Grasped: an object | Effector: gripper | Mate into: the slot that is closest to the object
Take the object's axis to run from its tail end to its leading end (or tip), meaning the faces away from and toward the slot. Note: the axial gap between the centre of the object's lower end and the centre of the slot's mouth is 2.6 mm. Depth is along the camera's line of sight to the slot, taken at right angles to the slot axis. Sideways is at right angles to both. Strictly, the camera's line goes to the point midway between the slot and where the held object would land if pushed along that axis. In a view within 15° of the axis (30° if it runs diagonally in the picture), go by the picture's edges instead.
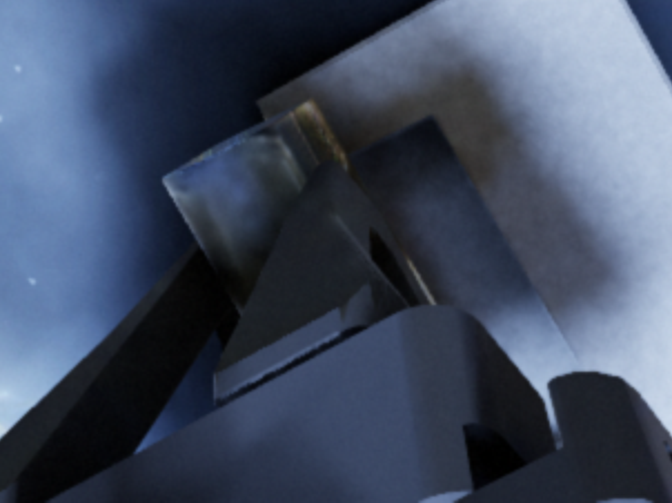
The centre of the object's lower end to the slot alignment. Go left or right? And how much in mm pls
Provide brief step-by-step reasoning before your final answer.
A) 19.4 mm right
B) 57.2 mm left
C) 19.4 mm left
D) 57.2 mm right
Leading end at (360, 277), slot at (474, 298)
Gap along the axis ≈ 2.6 mm
Pushed straight in, it lands at (362, 273)
Its miss has a component of 112.5 px left
Scale that way ≈ 5.8 px/mm
Offset = 112.5 / 5.8 = 19.4 mm
Final answer: A
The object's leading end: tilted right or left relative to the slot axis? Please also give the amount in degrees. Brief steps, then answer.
Leading end at (360, 277)
10 mm back along its center line: (348, 294)
If it were straight, that would be at (350, 291)
The difference has a component of 0.7 px left
At about 6.11 px/mm, that's 0.7 / 6.11 = 0.1 mm
Its tail end leans asin(0.1 / 10) = 1° that way, so its leading end points right
Final answer: 1° right
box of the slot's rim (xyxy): [329, 105, 620, 489]
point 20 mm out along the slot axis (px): (465, 331)
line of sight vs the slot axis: 15°
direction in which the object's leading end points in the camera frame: [0.14, -0.13, 0.98]
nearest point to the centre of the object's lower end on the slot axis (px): (473, 302)
